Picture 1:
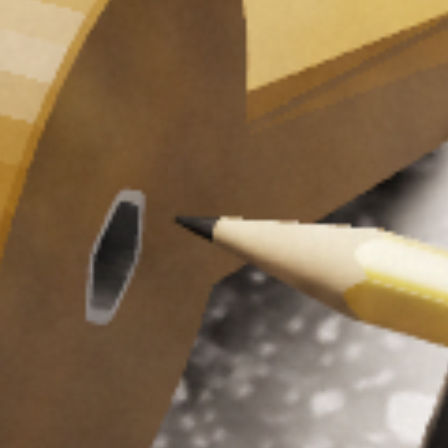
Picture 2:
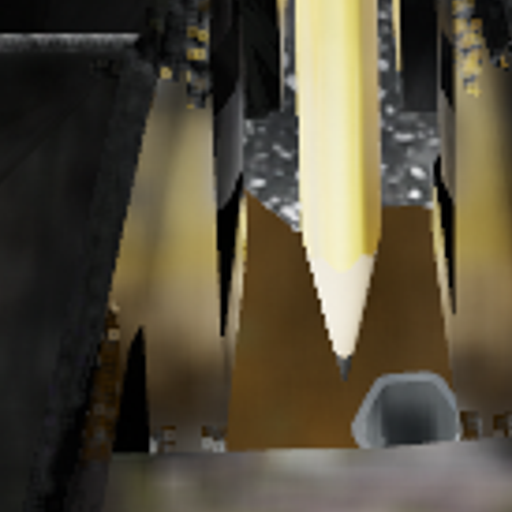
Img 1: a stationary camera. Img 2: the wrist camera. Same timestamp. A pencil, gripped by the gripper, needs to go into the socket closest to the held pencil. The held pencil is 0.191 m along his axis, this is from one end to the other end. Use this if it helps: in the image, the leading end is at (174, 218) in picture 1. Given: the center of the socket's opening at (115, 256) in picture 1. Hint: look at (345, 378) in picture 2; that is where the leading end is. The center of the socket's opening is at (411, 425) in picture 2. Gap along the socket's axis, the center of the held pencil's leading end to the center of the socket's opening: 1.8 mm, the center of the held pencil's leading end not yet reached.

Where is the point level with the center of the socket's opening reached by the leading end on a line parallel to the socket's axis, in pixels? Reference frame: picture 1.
(152, 212)
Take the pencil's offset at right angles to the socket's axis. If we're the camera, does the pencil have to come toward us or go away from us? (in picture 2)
toward us
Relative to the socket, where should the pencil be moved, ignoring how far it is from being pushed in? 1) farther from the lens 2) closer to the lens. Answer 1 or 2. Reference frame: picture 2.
2
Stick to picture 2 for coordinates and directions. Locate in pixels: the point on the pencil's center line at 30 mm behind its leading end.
(338, 98)
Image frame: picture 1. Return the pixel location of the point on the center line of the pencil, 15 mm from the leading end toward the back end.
(361, 273)
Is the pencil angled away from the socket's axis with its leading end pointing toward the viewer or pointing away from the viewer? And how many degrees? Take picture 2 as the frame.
0°
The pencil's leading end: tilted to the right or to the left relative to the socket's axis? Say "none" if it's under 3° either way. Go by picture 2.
none
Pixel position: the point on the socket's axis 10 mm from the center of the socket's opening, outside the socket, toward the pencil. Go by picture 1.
(240, 292)
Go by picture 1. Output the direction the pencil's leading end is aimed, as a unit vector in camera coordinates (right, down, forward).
[-0.90, -0.26, 0.35]
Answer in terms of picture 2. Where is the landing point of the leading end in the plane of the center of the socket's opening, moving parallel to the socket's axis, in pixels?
(345, 394)
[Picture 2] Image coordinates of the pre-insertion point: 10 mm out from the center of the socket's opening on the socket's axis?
(407, 331)
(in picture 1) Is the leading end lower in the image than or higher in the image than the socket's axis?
Higher
